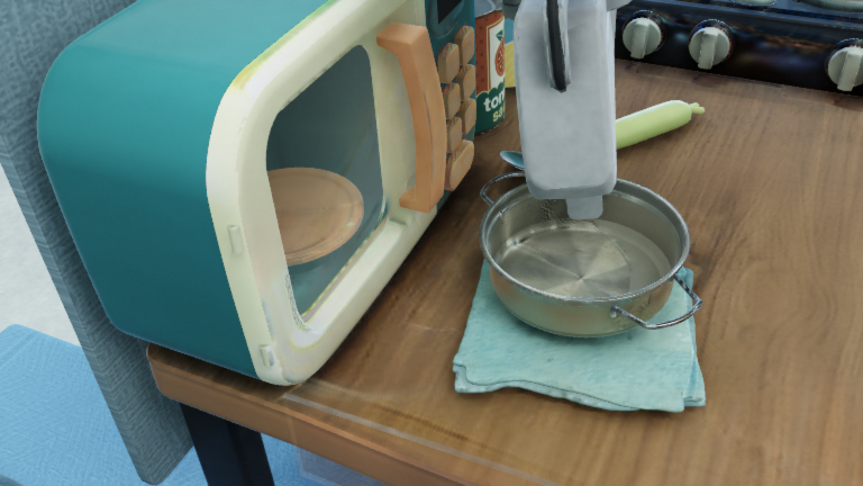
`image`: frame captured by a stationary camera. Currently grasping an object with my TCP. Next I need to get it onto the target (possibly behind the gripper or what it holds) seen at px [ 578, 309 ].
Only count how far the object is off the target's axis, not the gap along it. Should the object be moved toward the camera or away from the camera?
toward the camera
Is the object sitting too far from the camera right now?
Yes
